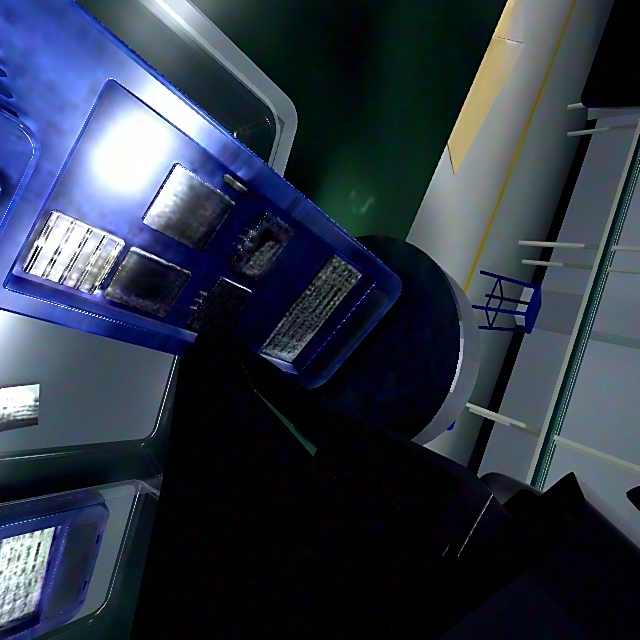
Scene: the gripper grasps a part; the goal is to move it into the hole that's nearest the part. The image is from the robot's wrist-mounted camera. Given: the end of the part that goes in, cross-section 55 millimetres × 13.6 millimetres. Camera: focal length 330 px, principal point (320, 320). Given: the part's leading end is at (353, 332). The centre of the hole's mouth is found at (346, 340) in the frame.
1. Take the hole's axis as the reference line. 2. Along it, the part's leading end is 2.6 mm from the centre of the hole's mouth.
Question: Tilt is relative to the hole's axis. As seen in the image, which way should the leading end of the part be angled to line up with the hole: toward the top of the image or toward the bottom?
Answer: top

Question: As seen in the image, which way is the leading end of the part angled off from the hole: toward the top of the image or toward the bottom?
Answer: bottom

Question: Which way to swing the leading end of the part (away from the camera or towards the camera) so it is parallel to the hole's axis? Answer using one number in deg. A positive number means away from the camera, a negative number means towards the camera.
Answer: 5

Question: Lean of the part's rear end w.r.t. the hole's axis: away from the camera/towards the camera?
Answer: away

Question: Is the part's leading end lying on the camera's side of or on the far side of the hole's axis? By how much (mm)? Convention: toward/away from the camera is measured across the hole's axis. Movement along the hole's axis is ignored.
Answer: 4 mm to the camera's side

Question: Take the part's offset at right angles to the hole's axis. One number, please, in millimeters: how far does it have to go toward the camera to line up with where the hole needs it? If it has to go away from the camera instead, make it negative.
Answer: -4 mm
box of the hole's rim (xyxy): [297, 273, 405, 405]
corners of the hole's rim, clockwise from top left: (377, 273), (405, 296), (316, 405), (297, 378)
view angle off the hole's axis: 35°
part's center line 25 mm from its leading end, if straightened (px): (313, 319)
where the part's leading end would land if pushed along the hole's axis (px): (357, 333)
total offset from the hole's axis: 6 mm
